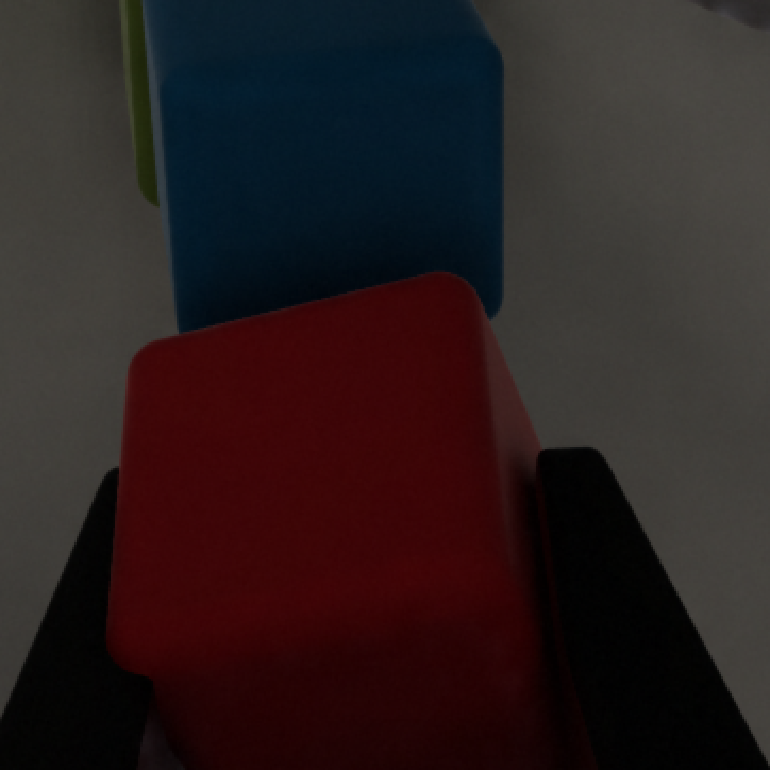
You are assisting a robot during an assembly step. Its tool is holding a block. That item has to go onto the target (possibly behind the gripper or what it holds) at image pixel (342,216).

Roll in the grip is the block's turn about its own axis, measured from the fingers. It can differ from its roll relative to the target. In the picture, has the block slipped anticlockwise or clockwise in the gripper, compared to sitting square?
anticlockwise

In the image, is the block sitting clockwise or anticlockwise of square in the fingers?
anticlockwise

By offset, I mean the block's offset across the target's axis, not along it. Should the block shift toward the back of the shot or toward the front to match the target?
Toward the front

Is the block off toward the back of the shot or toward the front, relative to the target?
Toward the back

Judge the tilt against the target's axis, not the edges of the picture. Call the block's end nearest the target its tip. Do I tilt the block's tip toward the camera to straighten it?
No.

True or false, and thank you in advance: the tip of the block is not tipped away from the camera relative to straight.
True

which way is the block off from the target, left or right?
left

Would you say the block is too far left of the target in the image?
Yes

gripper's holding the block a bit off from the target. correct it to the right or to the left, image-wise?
to the right

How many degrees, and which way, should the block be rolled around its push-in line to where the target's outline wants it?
18.1° clockwise.

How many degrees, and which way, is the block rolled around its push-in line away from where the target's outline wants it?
18.1° counterclockwise.

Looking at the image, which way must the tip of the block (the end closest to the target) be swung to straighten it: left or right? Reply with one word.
left
